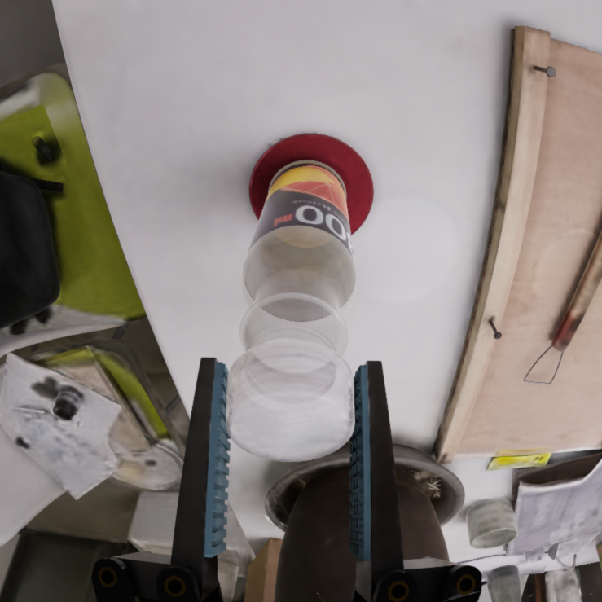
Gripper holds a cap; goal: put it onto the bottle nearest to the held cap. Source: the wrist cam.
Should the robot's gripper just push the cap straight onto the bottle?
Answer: No. Tilt the cap's back end 4 deg left and 4 deg closer to the camera, pivoting on its leading end. Shift the cap 2 mm farther from the camera. Then guide it straight on.
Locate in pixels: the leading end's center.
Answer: (290, 382)
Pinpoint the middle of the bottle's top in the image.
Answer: (290, 367)
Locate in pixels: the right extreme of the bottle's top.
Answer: (337, 372)
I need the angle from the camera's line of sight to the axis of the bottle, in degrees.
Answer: 44 deg
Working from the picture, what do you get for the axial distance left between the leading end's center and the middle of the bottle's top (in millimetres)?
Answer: 9 mm
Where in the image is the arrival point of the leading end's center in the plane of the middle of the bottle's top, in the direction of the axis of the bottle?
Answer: (292, 364)
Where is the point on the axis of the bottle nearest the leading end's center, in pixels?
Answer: (288, 385)
